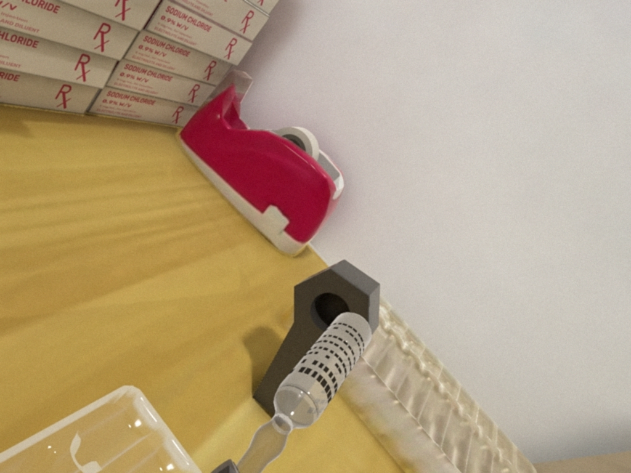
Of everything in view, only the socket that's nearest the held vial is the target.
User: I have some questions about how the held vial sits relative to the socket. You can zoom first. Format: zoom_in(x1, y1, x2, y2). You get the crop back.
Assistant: zoom_in(280, 260, 460, 440)
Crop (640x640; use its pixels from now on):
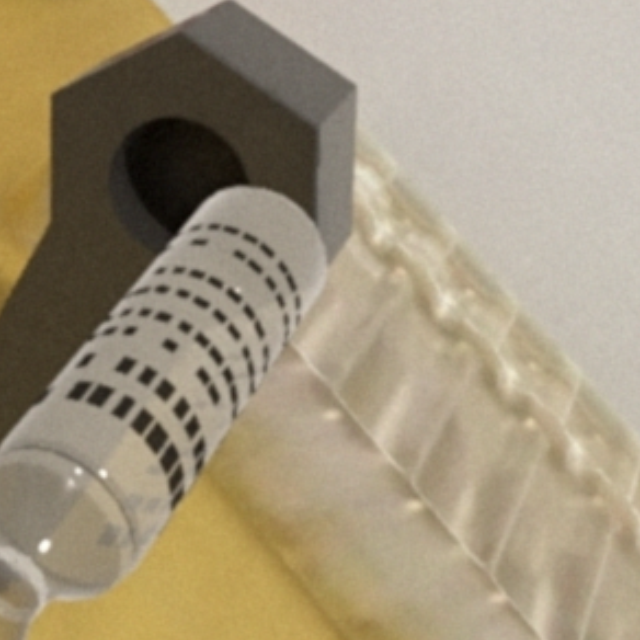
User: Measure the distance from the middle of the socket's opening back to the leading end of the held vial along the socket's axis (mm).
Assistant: 7.9
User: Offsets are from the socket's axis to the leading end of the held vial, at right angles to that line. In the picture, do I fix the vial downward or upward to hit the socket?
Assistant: Fix it upward in the picture.
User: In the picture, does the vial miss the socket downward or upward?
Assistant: It misses downward in the picture.
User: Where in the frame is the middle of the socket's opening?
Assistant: [178, 189]
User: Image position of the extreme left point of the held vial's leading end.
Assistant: [199, 230]
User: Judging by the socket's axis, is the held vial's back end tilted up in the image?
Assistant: no
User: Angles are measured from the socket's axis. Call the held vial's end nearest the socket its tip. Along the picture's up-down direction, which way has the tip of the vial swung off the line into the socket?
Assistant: Upward
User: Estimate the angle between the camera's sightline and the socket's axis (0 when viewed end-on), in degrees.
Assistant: 26.5
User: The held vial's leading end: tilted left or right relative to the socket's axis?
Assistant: right
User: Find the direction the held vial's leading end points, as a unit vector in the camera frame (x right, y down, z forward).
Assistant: [0.46, -0.36, 0.81]
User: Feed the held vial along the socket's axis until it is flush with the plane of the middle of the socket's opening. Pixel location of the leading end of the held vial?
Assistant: [281, 223]
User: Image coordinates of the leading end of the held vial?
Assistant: [264, 244]
